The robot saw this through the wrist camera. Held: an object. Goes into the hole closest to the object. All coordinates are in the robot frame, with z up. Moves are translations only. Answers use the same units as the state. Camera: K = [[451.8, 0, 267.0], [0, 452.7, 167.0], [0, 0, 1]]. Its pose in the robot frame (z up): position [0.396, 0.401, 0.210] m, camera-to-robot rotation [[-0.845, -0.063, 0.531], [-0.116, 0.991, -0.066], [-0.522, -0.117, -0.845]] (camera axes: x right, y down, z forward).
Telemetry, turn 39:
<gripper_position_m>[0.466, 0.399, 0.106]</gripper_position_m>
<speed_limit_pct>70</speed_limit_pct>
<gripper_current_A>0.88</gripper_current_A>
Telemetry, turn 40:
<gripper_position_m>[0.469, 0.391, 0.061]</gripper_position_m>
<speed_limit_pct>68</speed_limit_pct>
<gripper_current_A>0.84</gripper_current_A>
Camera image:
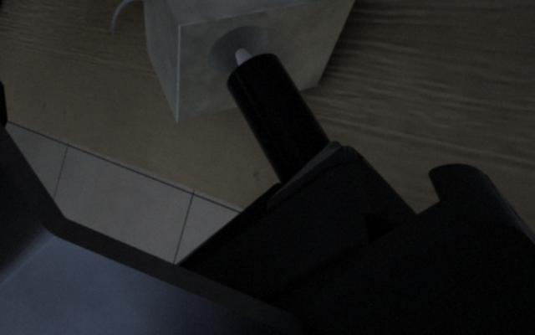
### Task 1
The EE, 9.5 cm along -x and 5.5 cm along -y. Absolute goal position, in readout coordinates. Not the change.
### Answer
[0.374, 0.336, 0.061]

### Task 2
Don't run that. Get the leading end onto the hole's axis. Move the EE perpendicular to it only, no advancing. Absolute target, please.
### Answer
[0.469, 0.391, 0.061]

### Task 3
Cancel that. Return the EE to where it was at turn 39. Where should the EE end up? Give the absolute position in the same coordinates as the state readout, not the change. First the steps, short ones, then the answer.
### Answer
Now at [0.469, 0.391, 0.061]
Move by [-0.003, 0.008, 0.045]
x: 0.469 - 0.003 = 0.466
y: 0.391 + 0.008 = 0.399
z: 0.061 + 0.045 = 0.106
=> [0.466, 0.399, 0.106]
